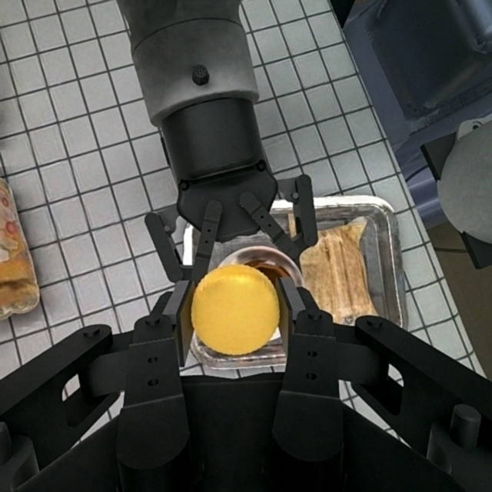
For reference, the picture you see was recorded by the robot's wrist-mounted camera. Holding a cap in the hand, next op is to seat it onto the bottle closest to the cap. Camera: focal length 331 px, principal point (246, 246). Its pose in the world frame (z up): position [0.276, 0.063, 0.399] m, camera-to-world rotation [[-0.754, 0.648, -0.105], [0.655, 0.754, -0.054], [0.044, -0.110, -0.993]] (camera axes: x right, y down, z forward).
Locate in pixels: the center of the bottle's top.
(264, 295)
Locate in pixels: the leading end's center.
(235, 303)
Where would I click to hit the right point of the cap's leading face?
(277, 303)
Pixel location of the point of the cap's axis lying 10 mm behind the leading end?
(235, 313)
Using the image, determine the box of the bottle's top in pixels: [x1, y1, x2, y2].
[232, 264, 295, 327]
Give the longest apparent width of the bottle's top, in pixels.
65
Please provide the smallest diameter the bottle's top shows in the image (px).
62
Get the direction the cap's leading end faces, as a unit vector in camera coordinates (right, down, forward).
[-0.03, -0.27, 0.96]
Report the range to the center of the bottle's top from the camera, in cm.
17.8 cm
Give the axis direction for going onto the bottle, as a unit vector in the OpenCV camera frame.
[-0.04, 0.11, 0.99]
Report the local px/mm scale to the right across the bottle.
1.9
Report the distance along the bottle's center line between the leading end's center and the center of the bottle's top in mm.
Hard to tell when looking along the axis: roughly 14 to 33 mm. A look from the side would help.
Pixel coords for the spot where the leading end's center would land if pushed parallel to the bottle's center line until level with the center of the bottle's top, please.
(235, 301)
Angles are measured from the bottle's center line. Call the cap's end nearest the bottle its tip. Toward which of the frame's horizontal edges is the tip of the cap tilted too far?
Toward the top edge
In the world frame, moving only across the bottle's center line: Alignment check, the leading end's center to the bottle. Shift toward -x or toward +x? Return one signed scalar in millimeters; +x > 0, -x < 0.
-14
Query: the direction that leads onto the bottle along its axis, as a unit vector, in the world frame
[0.00, 0.00, -1.00]
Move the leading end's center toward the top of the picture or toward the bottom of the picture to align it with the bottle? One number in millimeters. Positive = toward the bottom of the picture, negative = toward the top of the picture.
-3
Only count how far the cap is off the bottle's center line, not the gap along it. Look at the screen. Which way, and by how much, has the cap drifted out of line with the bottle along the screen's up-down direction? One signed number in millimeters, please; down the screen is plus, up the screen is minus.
+3 mm
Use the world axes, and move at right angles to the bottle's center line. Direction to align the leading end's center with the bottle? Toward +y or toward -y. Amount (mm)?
8 mm +y
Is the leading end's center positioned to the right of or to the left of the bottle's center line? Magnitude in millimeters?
15 mm left
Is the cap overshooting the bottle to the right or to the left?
left
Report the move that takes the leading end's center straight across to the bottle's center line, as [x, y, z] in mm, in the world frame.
[-13.6, 8.0, 0.0]
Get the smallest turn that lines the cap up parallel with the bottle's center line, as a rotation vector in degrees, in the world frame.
[16, -15, 0]
